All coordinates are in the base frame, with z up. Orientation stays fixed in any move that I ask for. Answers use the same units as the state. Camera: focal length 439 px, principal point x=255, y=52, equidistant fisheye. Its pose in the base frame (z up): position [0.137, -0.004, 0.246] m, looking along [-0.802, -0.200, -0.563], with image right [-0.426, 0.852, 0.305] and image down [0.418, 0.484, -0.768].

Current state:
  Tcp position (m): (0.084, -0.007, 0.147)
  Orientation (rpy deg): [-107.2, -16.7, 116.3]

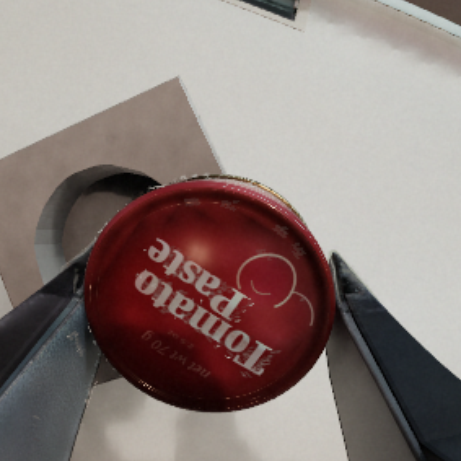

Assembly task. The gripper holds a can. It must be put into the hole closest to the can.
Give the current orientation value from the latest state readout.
[-107.2, -16.7, 116.3]
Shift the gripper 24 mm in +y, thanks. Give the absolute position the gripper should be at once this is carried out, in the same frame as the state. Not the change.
(0.084, 0.017, 0.147)
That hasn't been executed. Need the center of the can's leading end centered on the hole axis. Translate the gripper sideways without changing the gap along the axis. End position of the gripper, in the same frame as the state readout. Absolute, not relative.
(0.098, -0.040, 0.137)
